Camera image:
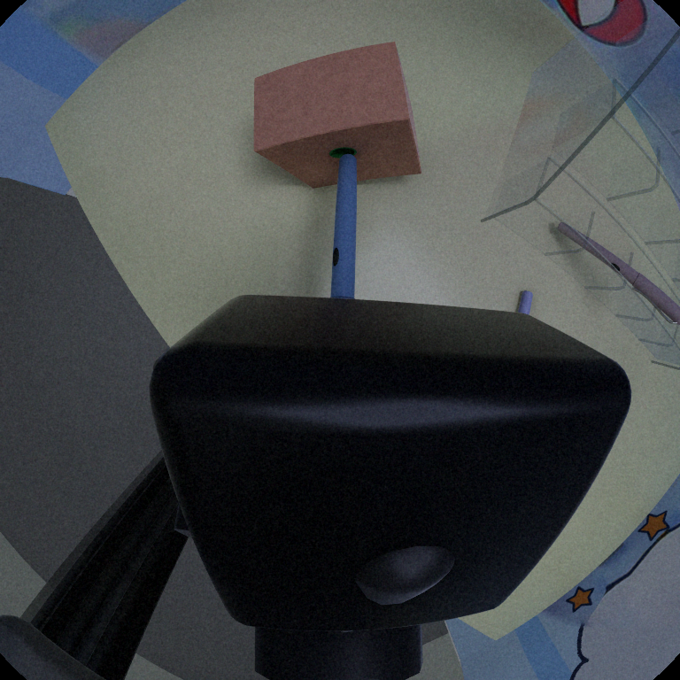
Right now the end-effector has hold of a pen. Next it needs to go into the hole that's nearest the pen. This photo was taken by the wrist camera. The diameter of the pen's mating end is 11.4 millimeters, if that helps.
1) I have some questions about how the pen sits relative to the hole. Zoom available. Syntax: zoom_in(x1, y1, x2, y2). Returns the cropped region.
zoom_in(310, 120, 410, 220)
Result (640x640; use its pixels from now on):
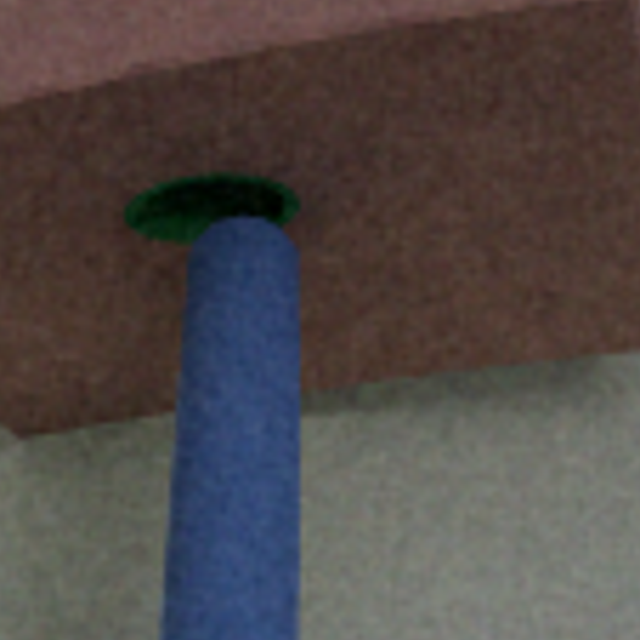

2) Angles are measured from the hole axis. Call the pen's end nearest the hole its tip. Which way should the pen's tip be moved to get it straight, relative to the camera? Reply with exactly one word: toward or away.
toward

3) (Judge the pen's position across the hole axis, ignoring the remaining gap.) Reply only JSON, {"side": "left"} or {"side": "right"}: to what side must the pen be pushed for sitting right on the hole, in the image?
{"side": "left"}

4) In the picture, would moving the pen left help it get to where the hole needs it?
Yes

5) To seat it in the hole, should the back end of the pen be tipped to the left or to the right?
right

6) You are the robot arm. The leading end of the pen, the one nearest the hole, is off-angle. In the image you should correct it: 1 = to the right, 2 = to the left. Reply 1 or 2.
2
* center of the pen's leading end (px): (244, 239)
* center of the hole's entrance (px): (211, 209)
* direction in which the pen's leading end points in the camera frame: [0.04, -1.00, 0.04]
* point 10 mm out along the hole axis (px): (220, 308)
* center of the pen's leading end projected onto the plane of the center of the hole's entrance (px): (242, 216)
